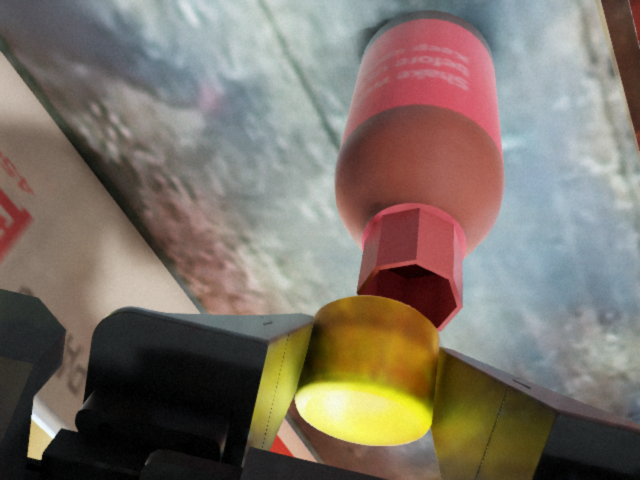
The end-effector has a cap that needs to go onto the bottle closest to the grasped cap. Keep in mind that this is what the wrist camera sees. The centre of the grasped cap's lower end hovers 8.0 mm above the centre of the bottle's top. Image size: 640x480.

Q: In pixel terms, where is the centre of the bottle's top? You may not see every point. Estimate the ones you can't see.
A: [409, 299]
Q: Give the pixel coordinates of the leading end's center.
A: [376, 328]
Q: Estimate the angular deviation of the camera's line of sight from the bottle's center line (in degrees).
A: 43
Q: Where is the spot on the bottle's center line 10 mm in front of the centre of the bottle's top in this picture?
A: [407, 326]
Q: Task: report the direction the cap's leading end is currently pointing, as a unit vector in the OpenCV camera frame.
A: [0.19, -0.76, 0.62]
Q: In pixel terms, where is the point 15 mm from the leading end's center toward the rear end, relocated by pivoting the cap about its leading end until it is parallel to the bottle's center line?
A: [371, 370]
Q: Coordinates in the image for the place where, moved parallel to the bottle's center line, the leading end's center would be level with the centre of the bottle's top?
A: [378, 307]
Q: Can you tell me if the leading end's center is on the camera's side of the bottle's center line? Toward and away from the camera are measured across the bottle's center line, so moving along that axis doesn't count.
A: no
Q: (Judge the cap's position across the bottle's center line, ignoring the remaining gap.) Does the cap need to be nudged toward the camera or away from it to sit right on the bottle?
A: Toward it
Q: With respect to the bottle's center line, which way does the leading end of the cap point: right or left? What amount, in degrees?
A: 3° right
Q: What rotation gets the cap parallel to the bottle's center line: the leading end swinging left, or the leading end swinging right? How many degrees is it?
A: 3° left
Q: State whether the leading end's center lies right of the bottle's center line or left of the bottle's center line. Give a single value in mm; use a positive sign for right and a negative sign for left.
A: -8.0
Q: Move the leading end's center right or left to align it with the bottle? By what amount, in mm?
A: 8.0 mm right
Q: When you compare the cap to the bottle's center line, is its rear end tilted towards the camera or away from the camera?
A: away
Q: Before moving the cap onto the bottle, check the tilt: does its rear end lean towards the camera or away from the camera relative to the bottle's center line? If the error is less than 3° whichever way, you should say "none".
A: away
